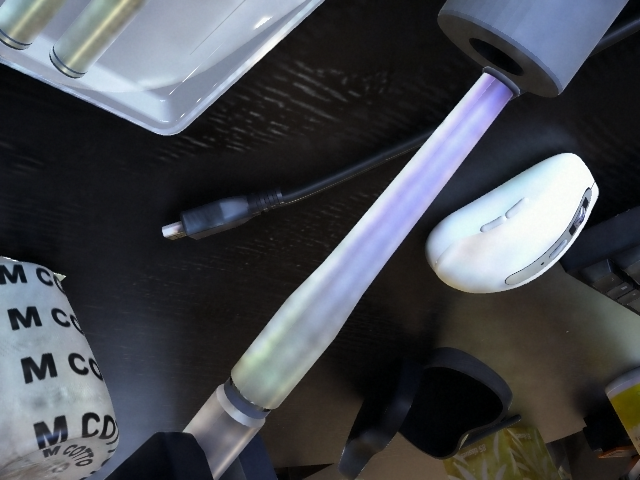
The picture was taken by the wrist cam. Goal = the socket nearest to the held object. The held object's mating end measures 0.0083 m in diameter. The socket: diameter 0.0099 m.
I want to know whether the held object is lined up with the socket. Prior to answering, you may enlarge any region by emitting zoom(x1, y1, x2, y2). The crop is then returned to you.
zoom(310, 0, 640, 330)
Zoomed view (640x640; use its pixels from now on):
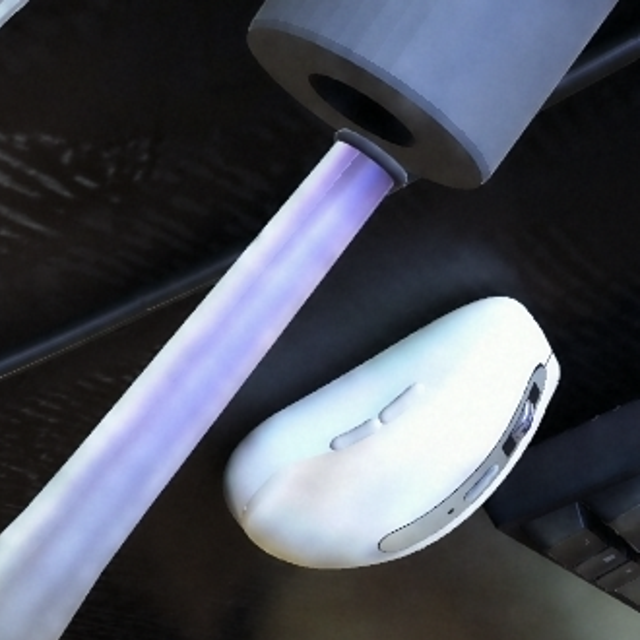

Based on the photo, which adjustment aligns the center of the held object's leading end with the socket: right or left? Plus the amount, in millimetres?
left, 2.6 mm

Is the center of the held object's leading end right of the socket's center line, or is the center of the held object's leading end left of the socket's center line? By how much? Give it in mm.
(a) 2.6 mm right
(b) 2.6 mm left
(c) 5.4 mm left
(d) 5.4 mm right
a

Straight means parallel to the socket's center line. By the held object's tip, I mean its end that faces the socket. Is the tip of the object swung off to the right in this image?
Yes.

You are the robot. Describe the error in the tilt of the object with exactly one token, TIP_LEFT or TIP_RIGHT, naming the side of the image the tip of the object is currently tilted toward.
TIP_RIGHT

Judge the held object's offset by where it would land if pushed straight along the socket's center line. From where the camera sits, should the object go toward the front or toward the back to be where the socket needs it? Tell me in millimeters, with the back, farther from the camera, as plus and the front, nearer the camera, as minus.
+9.1 mm

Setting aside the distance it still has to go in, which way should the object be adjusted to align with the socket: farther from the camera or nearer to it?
Farther
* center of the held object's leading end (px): (374, 153)
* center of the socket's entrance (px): (361, 110)
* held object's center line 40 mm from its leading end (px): (33, 576)
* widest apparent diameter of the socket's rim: 128 px
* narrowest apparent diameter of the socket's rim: 30 px
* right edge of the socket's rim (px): (415, 145)
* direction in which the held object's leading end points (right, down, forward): [0.60, -0.77, -0.20]
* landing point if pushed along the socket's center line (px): (408, 105)
